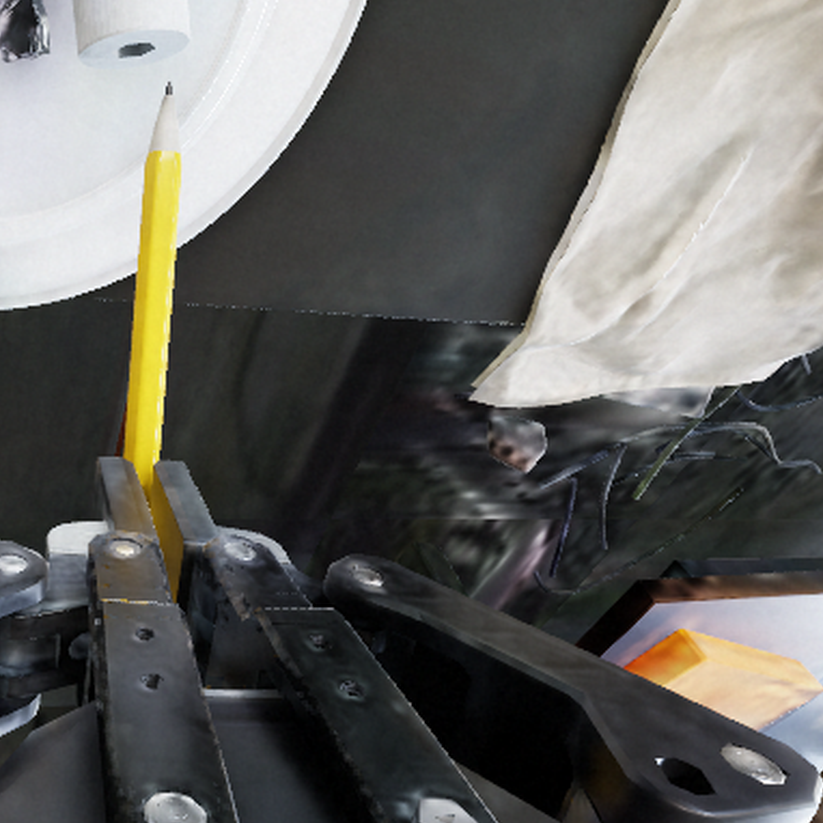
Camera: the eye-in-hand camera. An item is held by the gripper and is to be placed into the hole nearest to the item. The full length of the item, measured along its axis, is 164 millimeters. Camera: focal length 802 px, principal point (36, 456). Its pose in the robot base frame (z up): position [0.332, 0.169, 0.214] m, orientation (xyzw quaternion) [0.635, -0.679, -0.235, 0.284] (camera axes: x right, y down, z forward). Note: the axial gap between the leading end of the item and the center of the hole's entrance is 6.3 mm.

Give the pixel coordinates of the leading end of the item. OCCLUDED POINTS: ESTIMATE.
(169, 81)
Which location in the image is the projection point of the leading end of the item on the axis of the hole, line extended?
(137, 84)
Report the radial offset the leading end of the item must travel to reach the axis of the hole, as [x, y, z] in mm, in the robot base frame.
[0.0, 6.5, 0.4]
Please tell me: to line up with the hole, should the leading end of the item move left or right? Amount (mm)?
left, 6 mm
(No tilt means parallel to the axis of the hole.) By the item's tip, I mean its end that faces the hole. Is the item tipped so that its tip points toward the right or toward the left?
Its tip points toward the right.
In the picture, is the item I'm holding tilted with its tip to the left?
No
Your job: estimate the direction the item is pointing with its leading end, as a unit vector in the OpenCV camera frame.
[0.05, -0.98, -0.17]
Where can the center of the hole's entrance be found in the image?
(133, 50)
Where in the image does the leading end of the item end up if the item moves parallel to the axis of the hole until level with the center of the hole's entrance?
(166, 47)
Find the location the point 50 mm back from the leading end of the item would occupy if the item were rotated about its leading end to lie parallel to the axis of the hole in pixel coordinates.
(192, 339)
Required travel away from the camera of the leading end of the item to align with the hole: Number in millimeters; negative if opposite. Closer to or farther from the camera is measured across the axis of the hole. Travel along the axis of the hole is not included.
-2
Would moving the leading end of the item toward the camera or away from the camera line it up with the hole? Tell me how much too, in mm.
toward, 2 mm
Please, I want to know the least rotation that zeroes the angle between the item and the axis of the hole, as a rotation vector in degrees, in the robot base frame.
[5, 1, 8]
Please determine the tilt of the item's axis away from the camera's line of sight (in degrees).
74 deg
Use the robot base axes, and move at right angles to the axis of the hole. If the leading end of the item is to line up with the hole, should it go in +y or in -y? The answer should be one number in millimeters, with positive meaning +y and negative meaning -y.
7
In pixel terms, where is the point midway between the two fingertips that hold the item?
(134, 499)
